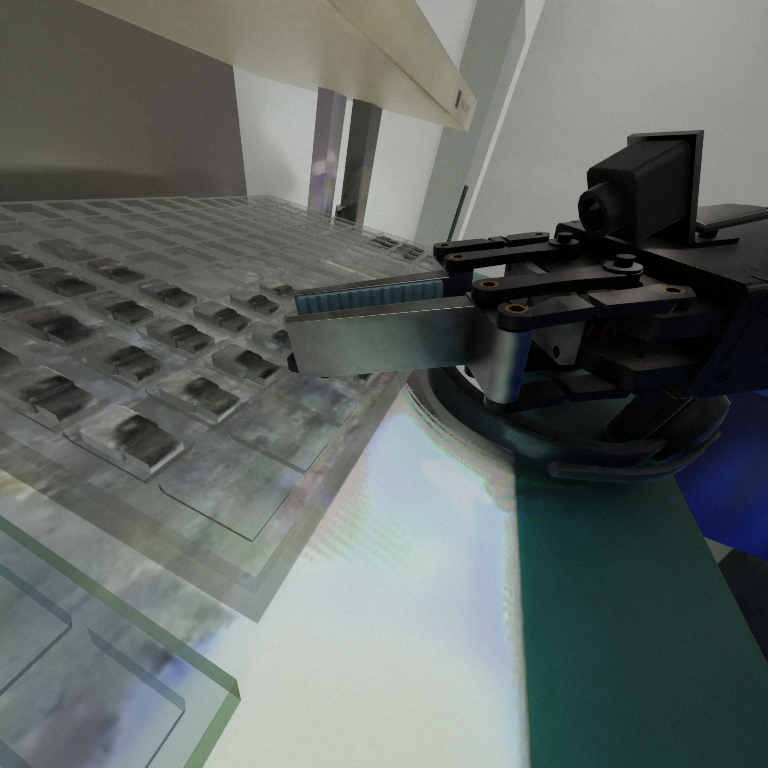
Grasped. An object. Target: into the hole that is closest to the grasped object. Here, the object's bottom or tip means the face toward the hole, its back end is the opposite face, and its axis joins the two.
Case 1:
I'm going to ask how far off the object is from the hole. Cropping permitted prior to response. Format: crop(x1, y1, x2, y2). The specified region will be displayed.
crop(230, 310, 400, 480)
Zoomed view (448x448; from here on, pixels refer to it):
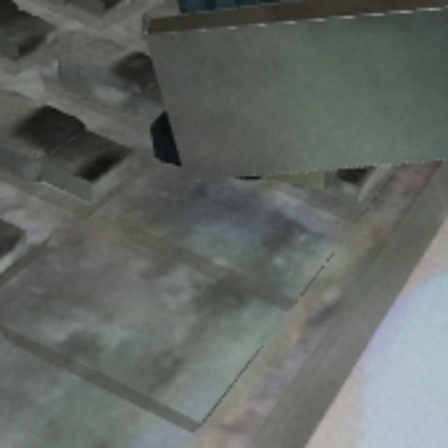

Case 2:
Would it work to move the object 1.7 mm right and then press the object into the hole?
No. That move goes the wrong way. Swing the object's back end 10 degrees right, pivoting on its bottom. Turn it 5 degrees clockwise, as seen from its back end. Shift the object 1.7 mm left. Then guide it straight in.

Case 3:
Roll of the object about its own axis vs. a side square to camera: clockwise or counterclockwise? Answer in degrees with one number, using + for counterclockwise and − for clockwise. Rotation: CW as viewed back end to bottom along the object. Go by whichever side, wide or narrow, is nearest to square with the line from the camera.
-27

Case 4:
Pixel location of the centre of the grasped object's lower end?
(253, 158)

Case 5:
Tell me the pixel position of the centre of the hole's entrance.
(233, 224)

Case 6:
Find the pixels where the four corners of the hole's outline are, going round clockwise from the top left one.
(110, 214), (178, 159), (348, 233), (297, 299)

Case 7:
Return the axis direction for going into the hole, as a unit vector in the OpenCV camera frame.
[-0.22, 0.78, 0.58]

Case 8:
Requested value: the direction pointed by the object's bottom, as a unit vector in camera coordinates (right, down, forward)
[-0.05, 0.80, 0.60]
